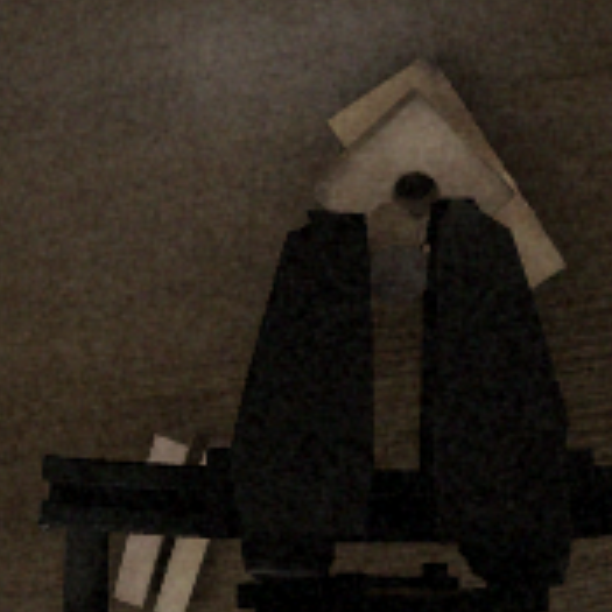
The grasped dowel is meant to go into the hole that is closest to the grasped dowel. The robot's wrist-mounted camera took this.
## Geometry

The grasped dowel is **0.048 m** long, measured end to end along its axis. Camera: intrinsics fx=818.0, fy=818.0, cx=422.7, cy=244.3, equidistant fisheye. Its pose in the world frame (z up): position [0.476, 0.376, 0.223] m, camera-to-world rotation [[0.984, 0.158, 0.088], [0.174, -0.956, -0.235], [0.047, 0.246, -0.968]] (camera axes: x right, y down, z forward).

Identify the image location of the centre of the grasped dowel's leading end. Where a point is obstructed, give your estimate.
(390, 224)
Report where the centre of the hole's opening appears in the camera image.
(415, 195)
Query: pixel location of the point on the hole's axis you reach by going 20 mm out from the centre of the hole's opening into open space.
(420, 216)
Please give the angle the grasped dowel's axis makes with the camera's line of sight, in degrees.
9
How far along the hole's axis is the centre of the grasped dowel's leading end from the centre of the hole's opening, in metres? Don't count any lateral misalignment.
Can't tell exactly when looking along the axis: about 0.0000 to 0.0110 m. A look from the side would settle it.
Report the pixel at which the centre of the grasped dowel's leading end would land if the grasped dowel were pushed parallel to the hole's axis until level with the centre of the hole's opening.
(390, 223)
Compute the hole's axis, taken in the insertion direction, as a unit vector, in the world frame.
[0.00, 0.00, -1.00]
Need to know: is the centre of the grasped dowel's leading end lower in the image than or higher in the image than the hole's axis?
Lower
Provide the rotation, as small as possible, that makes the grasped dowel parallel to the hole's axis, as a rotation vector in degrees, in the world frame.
[4, 0, 0]
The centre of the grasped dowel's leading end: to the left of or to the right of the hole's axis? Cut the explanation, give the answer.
Left
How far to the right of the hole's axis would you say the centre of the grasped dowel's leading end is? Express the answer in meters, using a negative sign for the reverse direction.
-0.0052
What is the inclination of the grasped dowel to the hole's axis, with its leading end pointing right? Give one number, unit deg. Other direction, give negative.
-1
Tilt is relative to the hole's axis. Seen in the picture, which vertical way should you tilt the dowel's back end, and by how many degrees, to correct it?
Down, 4°
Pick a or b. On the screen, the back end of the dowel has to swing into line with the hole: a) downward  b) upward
a
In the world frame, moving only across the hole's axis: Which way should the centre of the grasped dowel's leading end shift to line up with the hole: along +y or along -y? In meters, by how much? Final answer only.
0.0065 m +y
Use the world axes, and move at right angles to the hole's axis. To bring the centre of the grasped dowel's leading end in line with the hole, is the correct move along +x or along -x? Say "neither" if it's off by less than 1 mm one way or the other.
+x
